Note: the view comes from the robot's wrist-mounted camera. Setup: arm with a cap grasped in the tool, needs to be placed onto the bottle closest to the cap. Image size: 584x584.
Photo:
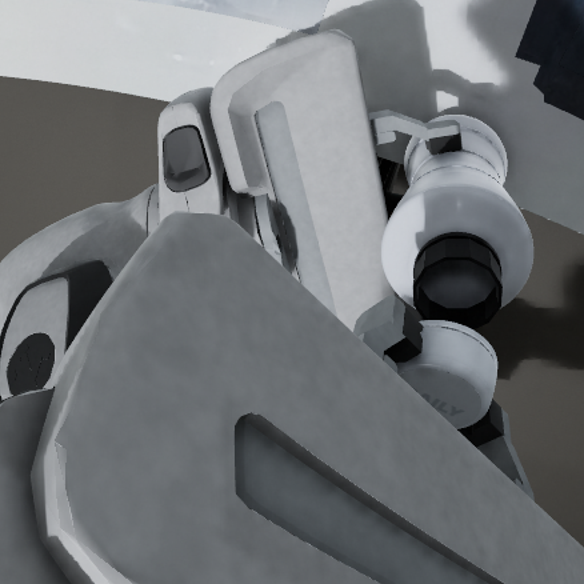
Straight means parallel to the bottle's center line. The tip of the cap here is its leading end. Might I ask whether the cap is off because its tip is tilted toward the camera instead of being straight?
Yes
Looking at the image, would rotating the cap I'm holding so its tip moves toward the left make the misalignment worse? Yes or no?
No
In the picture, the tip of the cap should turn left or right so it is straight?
left
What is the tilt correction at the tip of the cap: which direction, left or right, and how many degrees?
Left, 8°
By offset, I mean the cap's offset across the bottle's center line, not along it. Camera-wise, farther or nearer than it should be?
Farther
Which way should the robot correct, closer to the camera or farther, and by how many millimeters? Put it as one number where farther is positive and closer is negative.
-14.2 mm
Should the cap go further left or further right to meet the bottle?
right
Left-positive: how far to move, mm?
-5.2 mm
